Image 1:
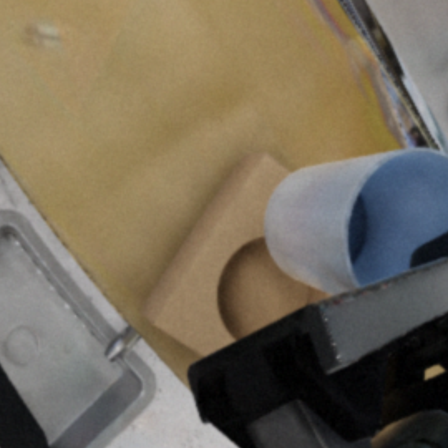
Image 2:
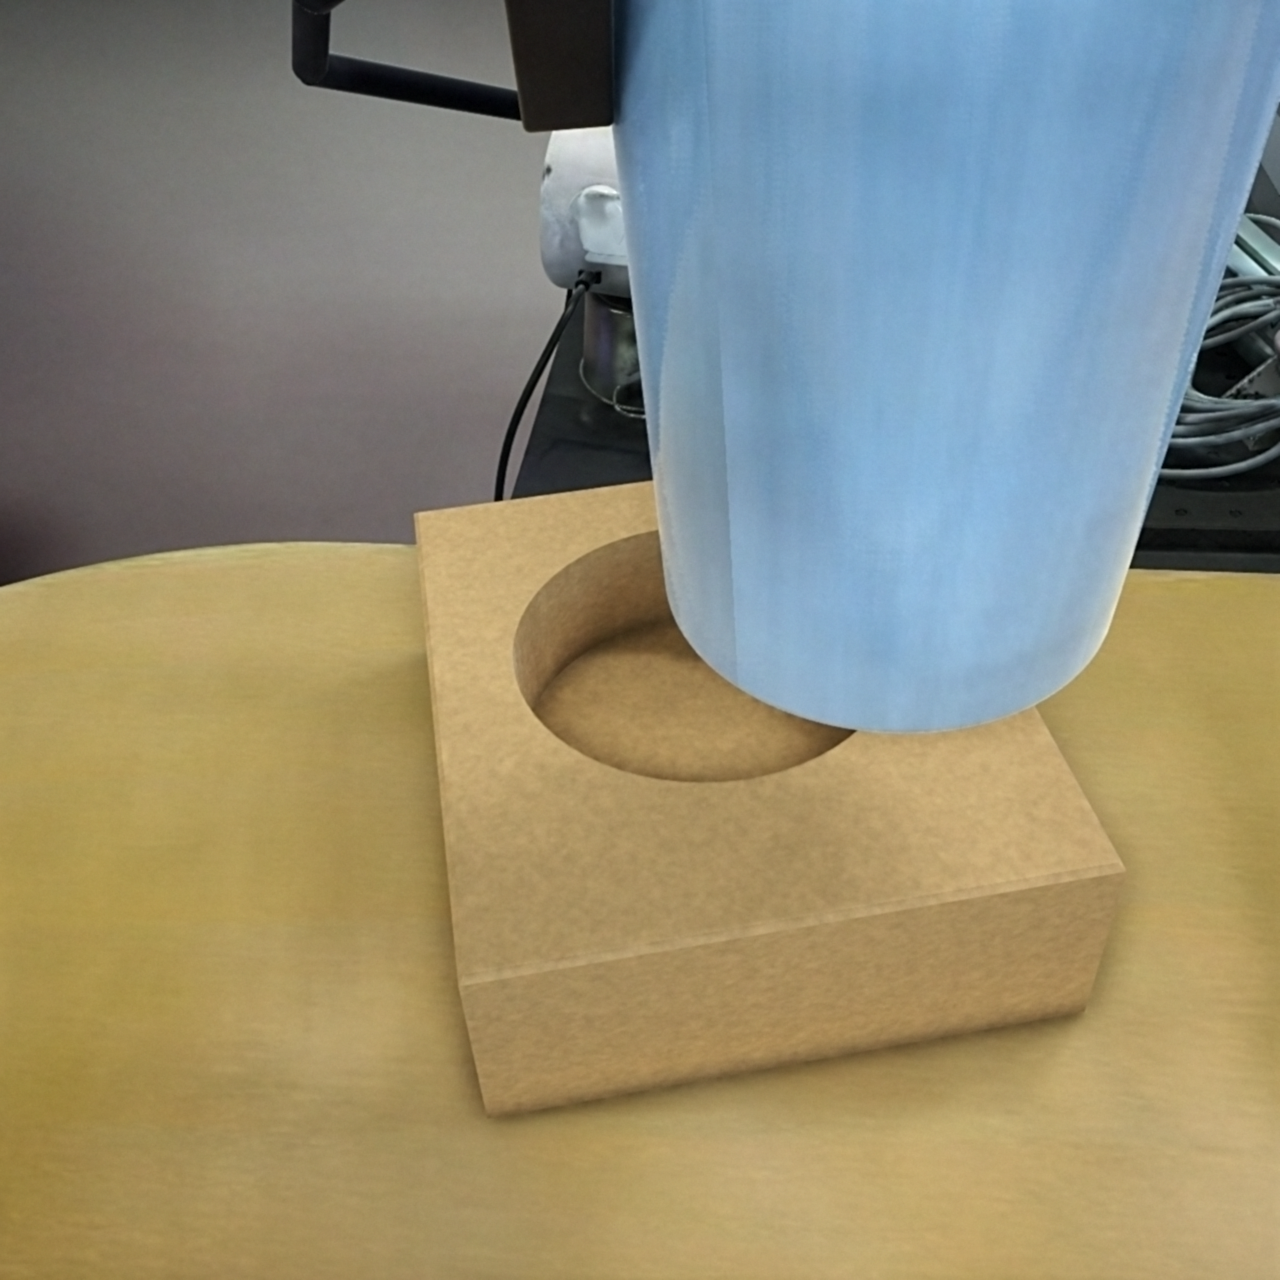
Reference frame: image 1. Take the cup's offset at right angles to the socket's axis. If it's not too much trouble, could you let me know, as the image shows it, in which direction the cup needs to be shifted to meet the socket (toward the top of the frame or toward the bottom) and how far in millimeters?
Toward the bottom of the frame, 29.3 mm
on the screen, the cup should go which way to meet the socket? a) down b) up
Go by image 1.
a
